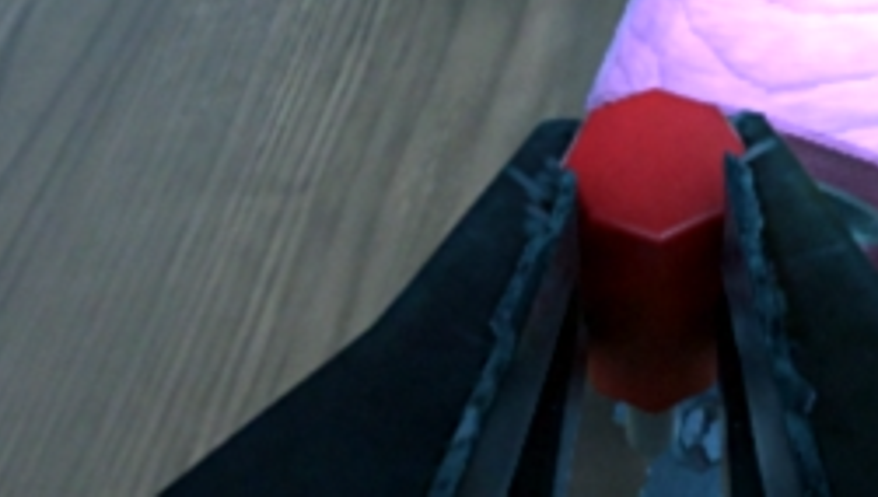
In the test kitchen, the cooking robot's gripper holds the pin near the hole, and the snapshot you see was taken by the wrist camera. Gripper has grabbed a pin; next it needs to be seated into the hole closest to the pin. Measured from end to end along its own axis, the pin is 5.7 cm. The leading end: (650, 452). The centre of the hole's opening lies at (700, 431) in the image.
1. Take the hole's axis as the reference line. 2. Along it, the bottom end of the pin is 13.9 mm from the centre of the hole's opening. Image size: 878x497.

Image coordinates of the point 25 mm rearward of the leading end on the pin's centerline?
(652, 346)
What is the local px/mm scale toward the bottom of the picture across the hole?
8.7
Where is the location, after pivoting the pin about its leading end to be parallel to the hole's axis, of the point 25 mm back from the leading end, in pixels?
(541, 413)
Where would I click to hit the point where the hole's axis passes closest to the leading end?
(654, 411)
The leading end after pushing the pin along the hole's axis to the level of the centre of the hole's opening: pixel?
(698, 469)
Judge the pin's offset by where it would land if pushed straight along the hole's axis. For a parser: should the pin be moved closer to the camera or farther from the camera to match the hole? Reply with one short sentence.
It should be moved farther from the camera.
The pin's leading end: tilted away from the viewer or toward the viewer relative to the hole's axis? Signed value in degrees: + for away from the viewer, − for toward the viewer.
20
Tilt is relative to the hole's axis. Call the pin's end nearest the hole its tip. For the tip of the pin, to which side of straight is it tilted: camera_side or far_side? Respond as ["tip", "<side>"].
["tip", "far_side"]
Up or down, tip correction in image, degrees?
Up 22°
